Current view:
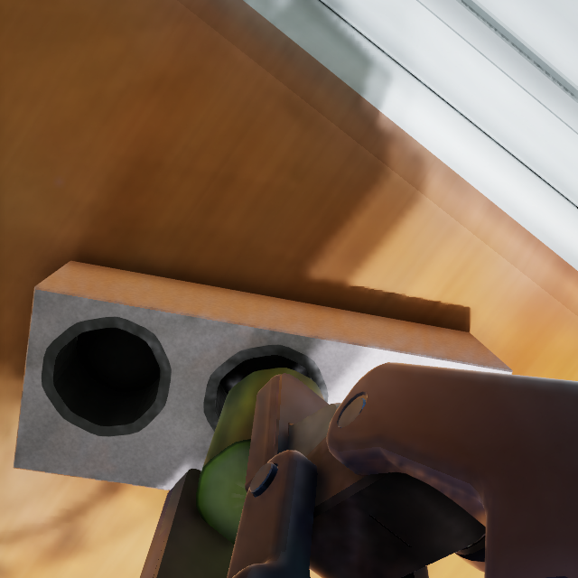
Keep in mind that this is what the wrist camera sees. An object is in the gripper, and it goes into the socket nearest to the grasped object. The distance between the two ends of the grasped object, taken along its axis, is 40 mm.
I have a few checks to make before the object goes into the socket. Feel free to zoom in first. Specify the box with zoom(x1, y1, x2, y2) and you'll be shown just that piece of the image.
zoom(130, 250, 370, 490)
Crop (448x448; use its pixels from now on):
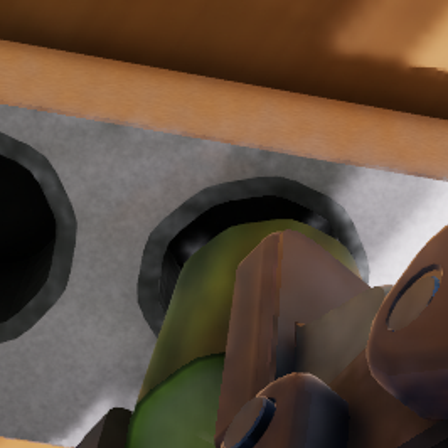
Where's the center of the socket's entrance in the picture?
(256, 285)
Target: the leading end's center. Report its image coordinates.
(272, 311)
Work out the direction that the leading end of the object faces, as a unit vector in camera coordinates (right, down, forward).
[0.03, -0.22, 0.98]
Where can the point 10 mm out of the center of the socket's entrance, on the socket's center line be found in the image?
(258, 315)
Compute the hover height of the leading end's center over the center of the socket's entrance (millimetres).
8.8 mm
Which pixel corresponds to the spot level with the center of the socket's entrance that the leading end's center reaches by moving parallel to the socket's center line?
(269, 285)
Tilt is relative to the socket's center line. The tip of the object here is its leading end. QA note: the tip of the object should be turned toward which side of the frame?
Left
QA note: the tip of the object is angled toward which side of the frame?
Right
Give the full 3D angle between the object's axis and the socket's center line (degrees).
6°
